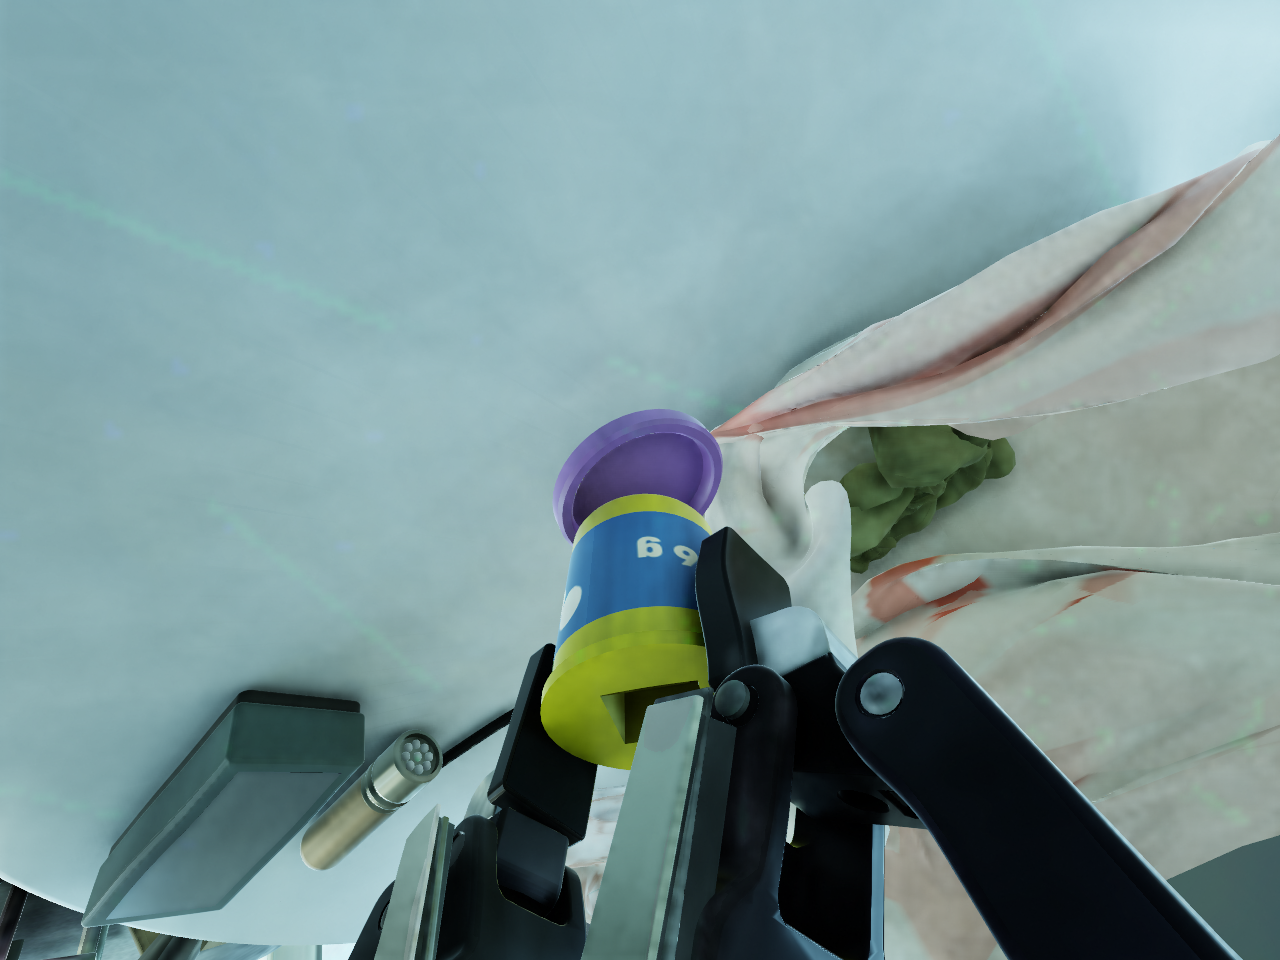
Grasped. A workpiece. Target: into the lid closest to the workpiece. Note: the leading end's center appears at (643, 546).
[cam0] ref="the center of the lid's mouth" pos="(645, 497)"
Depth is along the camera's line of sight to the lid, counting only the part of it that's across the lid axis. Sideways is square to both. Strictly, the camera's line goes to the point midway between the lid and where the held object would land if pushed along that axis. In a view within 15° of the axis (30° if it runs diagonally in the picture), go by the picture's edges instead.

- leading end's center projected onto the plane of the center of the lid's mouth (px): (625, 514)
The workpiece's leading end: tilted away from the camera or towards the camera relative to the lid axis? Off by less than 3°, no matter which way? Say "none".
away
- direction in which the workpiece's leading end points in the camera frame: [-0.03, -0.61, 0.79]
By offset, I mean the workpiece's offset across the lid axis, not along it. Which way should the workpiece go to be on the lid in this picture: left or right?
right
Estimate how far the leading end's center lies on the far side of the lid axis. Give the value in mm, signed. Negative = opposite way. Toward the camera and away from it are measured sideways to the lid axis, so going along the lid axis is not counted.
+2
